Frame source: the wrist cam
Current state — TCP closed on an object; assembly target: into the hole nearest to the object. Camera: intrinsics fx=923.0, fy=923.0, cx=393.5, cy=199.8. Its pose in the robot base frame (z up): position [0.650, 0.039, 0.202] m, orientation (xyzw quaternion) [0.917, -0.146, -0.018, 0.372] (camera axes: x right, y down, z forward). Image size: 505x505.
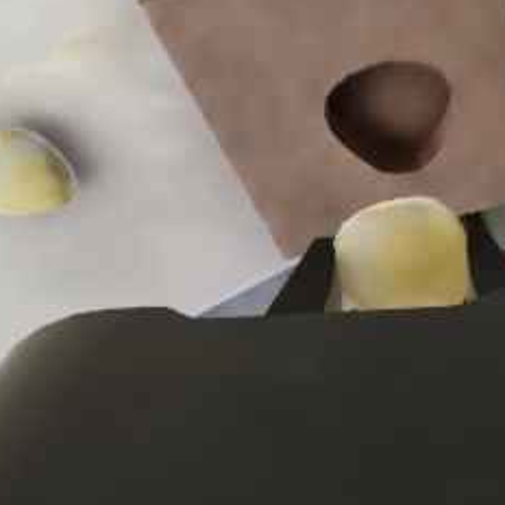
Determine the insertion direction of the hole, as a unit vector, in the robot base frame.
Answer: [0.00, 0.00, -1.00]
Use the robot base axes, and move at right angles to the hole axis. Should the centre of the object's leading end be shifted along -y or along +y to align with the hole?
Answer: +y
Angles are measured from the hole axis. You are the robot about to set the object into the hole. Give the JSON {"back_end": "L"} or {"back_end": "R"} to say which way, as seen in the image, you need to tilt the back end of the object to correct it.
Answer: {"back_end": "R"}
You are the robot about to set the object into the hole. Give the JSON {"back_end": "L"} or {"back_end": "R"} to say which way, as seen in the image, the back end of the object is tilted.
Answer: {"back_end": "L"}
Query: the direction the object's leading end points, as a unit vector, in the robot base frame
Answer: [0.00, -0.22, -0.98]
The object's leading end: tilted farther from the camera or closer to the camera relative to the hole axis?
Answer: Farther
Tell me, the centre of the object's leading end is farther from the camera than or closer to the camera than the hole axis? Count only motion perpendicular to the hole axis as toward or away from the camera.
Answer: Farther
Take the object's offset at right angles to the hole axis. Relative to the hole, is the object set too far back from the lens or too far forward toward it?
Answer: Too far back from the lens, 5.2 mm.
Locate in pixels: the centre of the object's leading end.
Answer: (407, 252)
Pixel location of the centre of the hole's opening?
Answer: (394, 120)
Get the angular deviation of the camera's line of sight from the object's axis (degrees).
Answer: 34.9°
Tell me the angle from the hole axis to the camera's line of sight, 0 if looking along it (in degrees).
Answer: 38.8°
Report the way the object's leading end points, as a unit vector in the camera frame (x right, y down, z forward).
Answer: [-0.01, -0.52, 0.85]
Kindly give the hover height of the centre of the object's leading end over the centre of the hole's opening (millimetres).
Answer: 32.7 mm
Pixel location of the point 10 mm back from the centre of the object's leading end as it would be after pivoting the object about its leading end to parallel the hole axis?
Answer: (412, 293)
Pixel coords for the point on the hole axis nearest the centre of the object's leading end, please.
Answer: (408, 233)
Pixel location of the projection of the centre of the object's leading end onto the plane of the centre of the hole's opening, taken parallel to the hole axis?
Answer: (394, 139)
